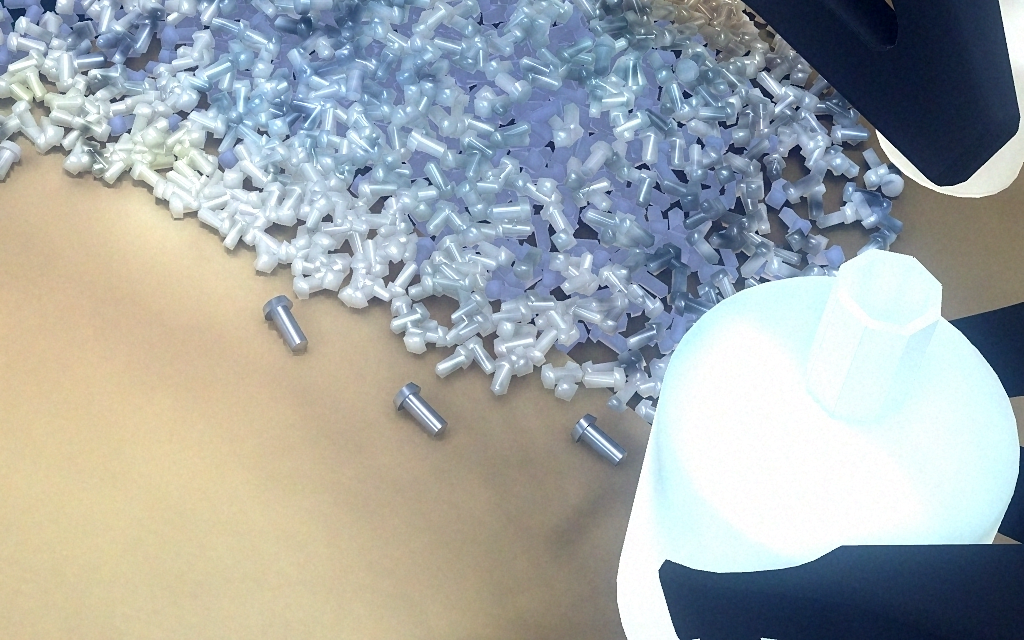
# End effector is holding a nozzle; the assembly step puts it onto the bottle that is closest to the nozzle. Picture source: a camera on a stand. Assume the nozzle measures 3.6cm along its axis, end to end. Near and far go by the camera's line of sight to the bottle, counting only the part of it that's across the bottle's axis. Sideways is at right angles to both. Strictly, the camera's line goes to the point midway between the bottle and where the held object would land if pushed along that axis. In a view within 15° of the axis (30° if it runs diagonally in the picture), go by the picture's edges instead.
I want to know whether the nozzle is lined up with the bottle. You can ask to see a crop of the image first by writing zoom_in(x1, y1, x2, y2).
zoom_in(464, 0, 1024, 560)
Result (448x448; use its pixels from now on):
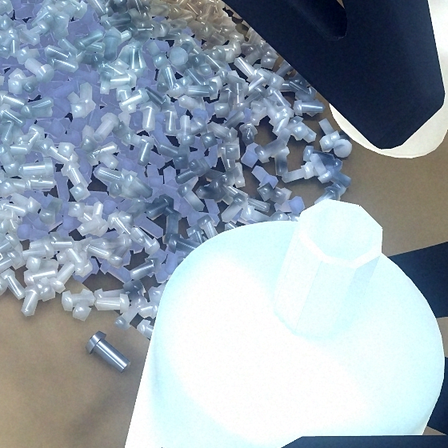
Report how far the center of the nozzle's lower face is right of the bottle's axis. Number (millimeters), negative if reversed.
0.2
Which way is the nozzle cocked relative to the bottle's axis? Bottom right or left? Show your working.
Bottom at (387, 113)
20 mm back along its center line: (437, 9)
If it were straight, that would be at (425, 12)
The difference has a component of 10.8 px right
At about 7.6 px/mm, that's 10.8 / 7.6 = 1.4 mm
Its top leans asin(1.4 / 20) = 4° that way, so its bottom points left
Answer: Left
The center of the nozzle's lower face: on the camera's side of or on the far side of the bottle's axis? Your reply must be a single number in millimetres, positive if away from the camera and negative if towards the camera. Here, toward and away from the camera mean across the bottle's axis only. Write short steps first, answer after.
Bottom at (387, 113), bottle at (340, 233)
Gap along the axis ≈ 21.5 mm
Pushed straight on, it lands at (351, 209)
Its miss has a component of 25.2 px away from the camera
Scale that way ≈ 5.08 px/mm
Offset = 25.2 / 5.08 = 5.0 mm
Answer: 5.0
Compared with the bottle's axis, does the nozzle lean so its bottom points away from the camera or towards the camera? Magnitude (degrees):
Towards, 4°
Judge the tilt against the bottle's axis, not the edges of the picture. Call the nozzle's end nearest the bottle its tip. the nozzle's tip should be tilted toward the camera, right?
no
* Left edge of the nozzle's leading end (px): (330, 89)
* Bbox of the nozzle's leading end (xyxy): [329, 69, 445, 158]
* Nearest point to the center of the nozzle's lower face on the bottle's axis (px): (377, 136)
